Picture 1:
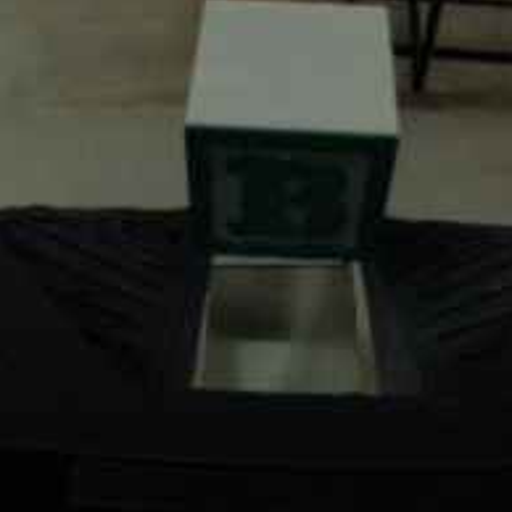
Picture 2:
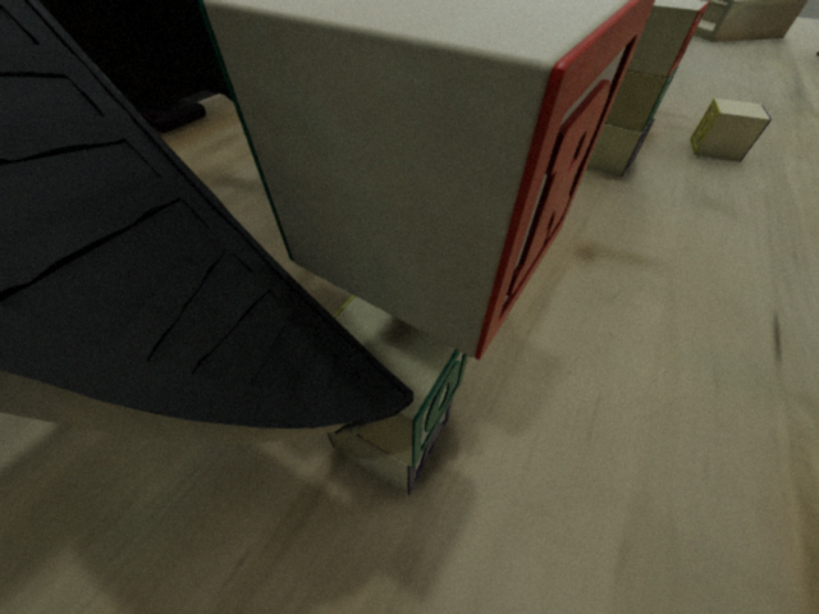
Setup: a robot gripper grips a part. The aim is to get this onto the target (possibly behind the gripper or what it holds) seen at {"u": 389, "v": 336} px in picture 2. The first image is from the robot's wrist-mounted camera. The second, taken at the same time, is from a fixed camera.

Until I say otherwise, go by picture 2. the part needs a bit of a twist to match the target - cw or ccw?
ccw
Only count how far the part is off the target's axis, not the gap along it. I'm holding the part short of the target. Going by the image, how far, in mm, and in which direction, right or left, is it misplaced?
7.7 mm, right
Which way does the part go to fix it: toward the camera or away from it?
Away from the camera, 5.5 mm.
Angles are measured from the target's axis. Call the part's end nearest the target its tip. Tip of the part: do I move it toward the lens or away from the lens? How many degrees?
Toward the lens, 1.6°
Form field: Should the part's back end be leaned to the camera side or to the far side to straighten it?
The back end should be leaned 1.6° to the far side.
